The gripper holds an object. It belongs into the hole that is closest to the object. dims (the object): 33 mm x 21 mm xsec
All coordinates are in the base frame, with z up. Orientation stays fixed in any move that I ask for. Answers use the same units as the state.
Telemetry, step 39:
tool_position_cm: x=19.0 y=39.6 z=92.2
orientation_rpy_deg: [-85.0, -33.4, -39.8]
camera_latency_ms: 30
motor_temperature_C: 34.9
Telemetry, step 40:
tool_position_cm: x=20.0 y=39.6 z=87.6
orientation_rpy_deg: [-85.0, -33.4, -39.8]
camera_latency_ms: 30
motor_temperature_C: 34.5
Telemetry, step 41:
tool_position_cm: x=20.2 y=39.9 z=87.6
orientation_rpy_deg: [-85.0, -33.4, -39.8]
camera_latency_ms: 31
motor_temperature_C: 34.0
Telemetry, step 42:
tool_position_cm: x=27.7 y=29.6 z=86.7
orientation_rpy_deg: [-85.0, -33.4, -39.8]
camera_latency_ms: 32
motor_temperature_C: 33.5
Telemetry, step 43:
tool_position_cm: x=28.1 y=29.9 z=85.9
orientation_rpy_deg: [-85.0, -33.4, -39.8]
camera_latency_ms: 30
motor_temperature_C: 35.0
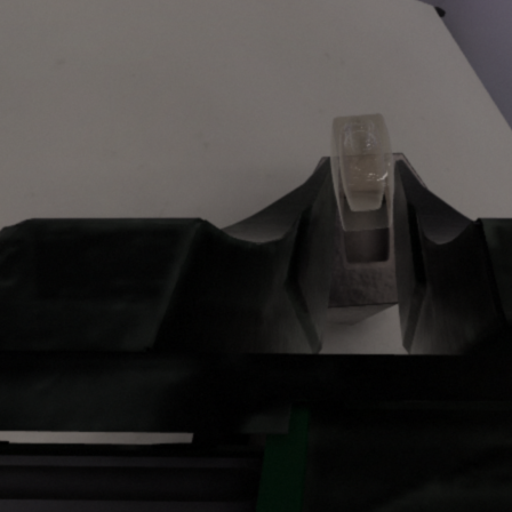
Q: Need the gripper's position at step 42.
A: x=27.7 y=29.6 z=86.7
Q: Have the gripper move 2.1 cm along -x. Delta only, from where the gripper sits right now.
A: x=-2.1 y=0.0 z=0.0
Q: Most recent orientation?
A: [-85.0, -33.4, -39.8]
